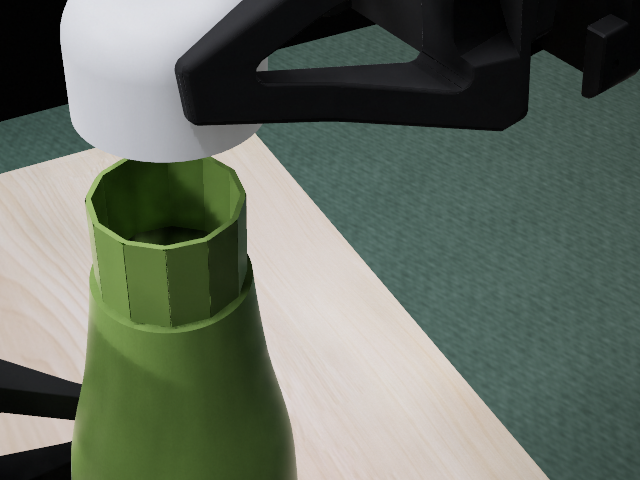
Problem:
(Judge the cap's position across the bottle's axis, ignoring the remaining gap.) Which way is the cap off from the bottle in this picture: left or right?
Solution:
right
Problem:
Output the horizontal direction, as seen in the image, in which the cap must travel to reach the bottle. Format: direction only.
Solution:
left
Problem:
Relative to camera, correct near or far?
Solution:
Near
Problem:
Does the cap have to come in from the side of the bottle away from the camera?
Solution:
Yes
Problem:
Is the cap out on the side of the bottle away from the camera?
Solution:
Yes
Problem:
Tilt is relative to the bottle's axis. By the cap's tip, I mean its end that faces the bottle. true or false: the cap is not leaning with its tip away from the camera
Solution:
true
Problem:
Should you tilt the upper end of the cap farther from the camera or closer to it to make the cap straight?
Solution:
closer
